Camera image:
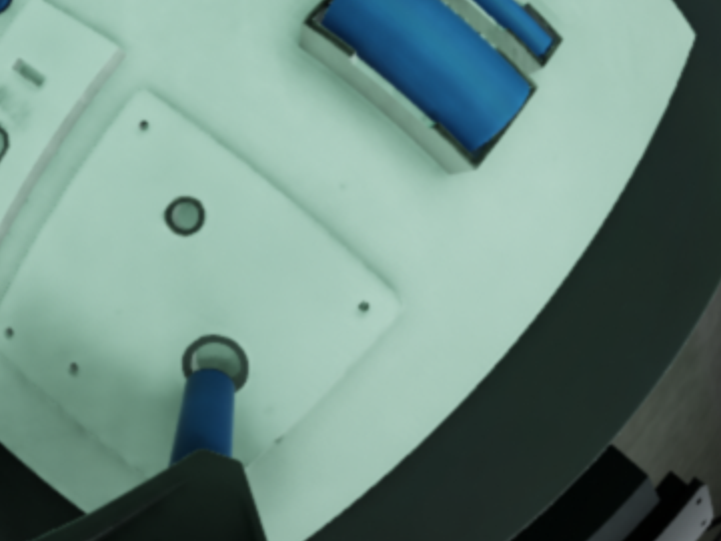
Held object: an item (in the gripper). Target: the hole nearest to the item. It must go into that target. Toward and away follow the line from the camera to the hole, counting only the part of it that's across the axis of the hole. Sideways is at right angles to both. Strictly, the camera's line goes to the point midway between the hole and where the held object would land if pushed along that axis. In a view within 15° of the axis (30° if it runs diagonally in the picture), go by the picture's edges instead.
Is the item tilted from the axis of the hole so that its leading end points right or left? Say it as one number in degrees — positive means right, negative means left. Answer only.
-9

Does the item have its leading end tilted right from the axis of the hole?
No

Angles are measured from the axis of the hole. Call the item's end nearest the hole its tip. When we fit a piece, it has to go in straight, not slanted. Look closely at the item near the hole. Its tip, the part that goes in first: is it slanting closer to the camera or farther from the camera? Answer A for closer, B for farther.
A

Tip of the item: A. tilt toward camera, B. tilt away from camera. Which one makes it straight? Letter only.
B

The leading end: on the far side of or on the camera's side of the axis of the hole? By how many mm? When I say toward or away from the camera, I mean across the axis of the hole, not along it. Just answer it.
4.0 mm to the far side

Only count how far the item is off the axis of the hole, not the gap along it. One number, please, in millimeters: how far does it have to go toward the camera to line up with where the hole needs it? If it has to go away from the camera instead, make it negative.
+4.0 mm

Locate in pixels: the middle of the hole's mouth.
(215, 366)

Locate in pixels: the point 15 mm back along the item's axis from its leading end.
(205, 419)

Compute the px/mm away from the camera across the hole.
2.8

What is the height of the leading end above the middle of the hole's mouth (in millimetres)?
8.0

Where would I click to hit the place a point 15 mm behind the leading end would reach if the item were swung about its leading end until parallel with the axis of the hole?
(201, 408)

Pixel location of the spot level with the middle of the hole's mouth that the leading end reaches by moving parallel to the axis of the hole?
(213, 378)
